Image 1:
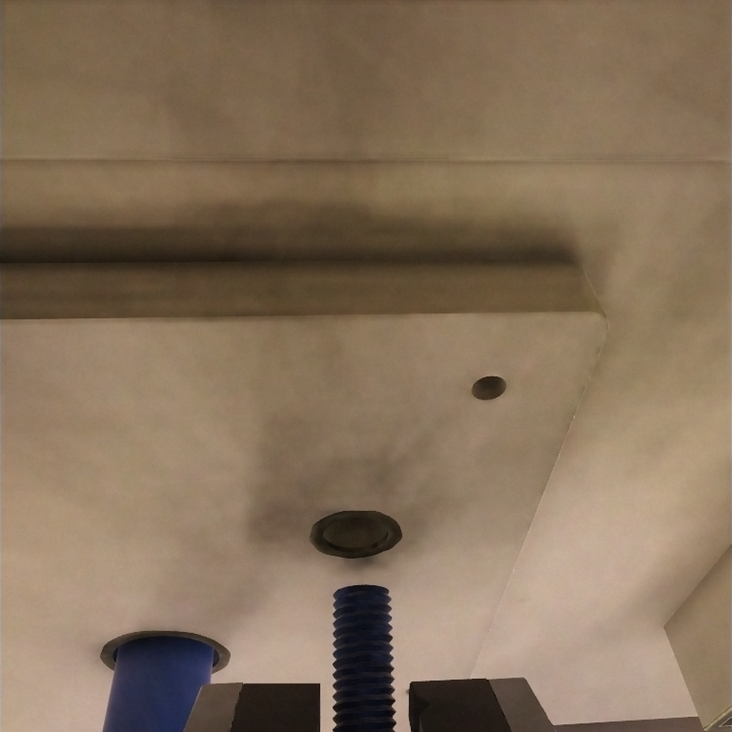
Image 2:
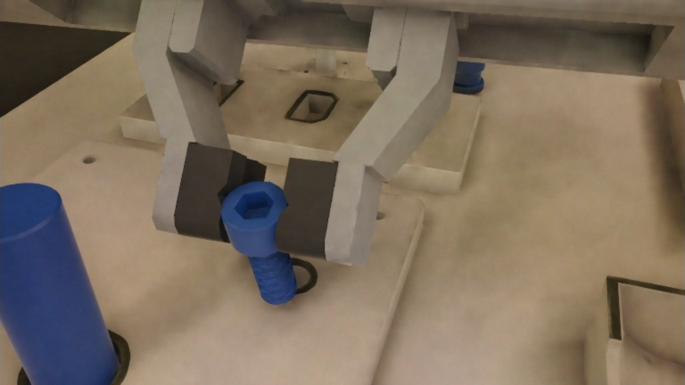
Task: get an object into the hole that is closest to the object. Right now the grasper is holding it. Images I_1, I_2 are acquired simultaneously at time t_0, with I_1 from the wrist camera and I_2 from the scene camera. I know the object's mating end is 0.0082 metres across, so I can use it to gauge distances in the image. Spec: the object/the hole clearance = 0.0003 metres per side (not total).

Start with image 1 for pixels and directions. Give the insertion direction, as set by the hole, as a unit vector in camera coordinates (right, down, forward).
[-0.07, -0.70, 0.71]
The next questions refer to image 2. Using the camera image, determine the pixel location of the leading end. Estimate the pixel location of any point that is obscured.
[279, 290]
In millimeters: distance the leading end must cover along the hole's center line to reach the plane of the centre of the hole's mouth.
4.0 mm
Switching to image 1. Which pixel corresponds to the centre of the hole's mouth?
[355, 535]
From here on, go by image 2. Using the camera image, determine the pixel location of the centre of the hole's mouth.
[291, 276]
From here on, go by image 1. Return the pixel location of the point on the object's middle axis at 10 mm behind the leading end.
[364, 669]
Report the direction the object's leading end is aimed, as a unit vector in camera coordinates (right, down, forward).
[-0.03, -0.83, 0.56]
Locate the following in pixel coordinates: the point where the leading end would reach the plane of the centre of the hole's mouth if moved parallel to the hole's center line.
[360, 566]
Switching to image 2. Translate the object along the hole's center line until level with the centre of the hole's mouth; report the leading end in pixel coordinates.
[280, 303]
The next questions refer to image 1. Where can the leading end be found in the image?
[362, 592]
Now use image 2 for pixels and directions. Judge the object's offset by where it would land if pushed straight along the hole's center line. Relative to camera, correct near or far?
Far
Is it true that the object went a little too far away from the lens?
No
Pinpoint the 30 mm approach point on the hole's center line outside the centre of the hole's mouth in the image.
[283, 170]
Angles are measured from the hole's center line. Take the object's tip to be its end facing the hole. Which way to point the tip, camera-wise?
Toward the camera.
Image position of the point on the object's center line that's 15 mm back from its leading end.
[267, 248]
